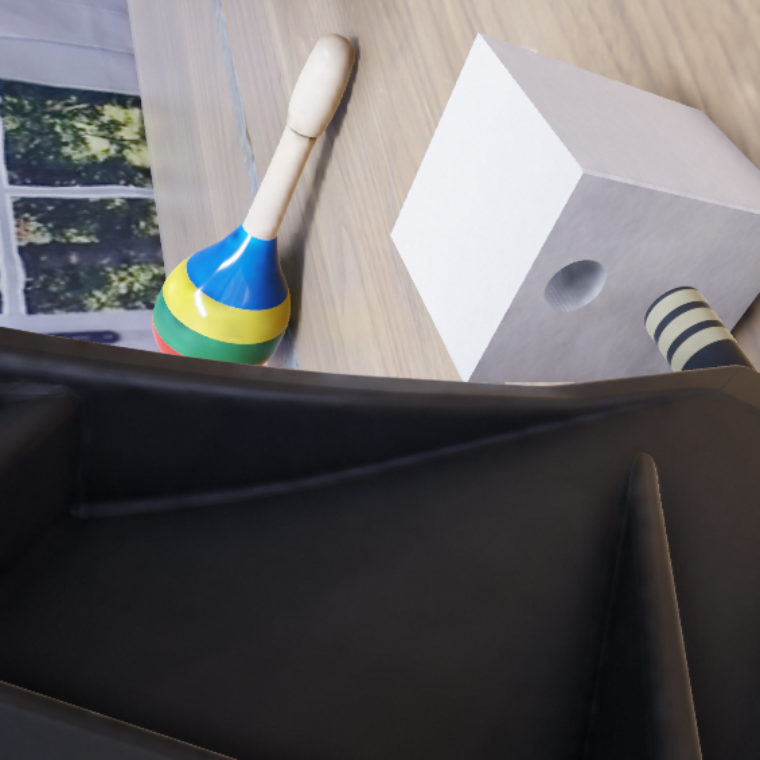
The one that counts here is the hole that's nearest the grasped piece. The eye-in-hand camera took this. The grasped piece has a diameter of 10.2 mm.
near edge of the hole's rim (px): (561, 268)
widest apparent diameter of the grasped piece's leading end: 65 px
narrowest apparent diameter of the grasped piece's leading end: 37 px
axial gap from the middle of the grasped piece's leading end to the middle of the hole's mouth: 14 mm
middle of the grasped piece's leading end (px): (669, 304)

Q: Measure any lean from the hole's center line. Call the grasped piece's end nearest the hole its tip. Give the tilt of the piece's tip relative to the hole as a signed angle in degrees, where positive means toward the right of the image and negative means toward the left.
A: +2°

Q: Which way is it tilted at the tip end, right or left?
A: right
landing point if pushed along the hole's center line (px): (627, 248)
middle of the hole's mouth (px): (575, 286)

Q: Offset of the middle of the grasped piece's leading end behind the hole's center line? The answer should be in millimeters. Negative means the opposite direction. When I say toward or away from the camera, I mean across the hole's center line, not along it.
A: 0

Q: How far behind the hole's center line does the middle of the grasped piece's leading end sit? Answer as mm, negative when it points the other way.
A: 0
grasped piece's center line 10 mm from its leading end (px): (700, 350)
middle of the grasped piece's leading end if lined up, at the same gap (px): (614, 345)
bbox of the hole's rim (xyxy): [543, 259, 606, 311]
